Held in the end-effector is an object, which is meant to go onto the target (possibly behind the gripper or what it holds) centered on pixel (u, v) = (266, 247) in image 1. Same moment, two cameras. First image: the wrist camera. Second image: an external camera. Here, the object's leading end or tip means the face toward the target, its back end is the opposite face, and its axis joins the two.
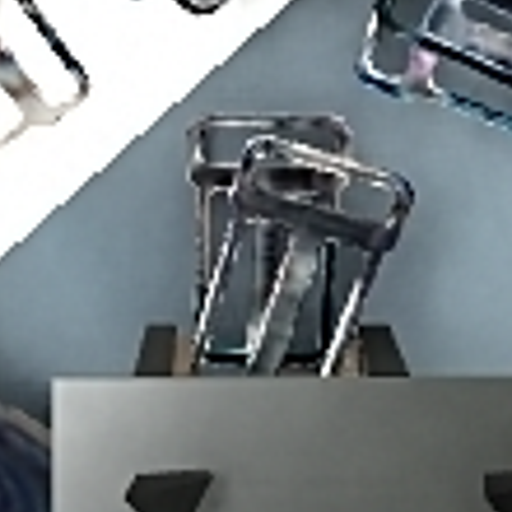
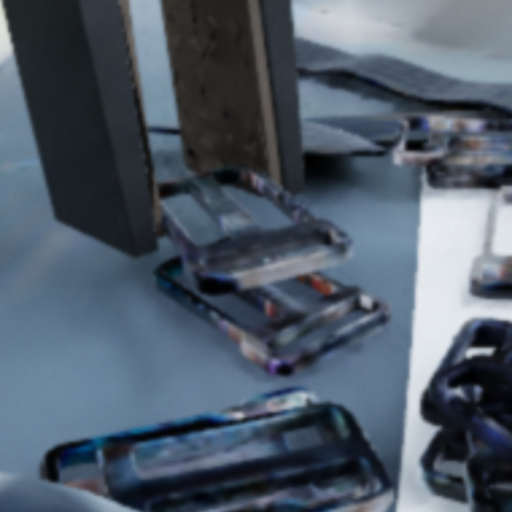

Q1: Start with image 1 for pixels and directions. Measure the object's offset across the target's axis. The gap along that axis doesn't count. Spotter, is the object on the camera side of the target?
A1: No

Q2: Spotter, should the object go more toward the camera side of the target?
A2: Yes

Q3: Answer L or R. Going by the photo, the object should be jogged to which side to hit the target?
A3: L

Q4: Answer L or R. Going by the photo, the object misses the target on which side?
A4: R

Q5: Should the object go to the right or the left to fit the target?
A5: It should go to the left.
